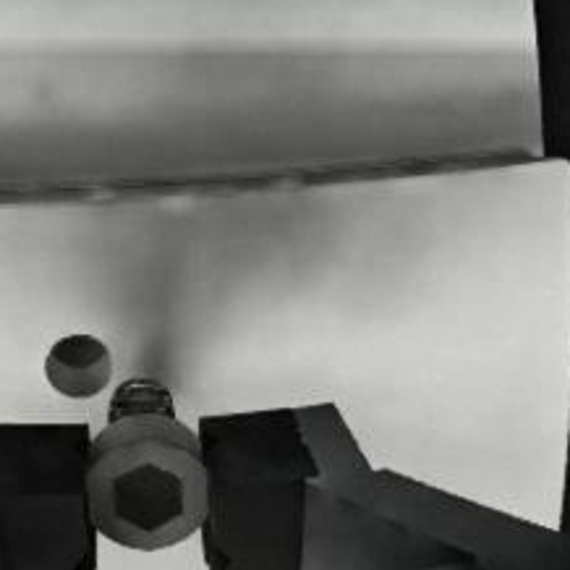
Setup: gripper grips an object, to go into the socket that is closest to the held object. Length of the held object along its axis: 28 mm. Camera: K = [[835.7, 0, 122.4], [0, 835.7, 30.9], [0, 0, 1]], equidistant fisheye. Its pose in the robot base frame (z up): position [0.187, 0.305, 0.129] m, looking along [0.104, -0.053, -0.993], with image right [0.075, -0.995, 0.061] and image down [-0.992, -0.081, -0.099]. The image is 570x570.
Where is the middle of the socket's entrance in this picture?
[79, 366]

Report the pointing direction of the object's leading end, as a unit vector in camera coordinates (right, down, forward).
[-0.01, 0.11, 0.99]

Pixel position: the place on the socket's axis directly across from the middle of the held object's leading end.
[79, 376]

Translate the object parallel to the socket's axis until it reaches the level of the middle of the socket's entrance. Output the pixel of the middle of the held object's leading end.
[138, 394]

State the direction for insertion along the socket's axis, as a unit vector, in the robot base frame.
[0.00, 0.00, -1.00]

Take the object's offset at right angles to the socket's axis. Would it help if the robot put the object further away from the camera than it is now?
No

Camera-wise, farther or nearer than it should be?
Farther

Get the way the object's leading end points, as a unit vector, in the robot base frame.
[0.00, -0.06, -1.00]

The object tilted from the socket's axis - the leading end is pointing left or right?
right

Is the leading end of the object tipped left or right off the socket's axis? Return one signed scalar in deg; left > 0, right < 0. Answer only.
-3

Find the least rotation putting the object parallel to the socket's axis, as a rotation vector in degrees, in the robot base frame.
[3, 0, 0]

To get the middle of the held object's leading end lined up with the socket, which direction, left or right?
left

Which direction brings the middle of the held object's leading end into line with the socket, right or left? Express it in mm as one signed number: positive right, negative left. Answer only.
-7

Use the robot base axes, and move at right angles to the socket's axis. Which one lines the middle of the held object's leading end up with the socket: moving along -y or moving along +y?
+y
